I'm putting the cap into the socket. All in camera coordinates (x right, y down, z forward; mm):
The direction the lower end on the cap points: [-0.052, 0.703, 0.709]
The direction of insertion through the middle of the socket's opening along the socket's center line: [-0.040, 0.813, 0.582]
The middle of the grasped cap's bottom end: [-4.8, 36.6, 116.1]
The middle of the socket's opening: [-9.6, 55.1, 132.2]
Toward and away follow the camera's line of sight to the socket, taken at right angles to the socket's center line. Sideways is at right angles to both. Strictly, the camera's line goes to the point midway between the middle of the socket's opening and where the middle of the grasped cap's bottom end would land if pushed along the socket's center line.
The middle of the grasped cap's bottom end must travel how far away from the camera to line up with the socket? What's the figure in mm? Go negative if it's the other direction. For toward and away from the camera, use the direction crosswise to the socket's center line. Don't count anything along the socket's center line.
2.5

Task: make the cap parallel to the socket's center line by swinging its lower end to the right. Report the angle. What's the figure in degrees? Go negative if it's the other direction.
0.4

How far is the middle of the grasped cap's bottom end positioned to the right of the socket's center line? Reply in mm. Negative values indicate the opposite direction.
3.8

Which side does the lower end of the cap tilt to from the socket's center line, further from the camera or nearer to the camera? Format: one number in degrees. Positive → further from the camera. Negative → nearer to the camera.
9.7
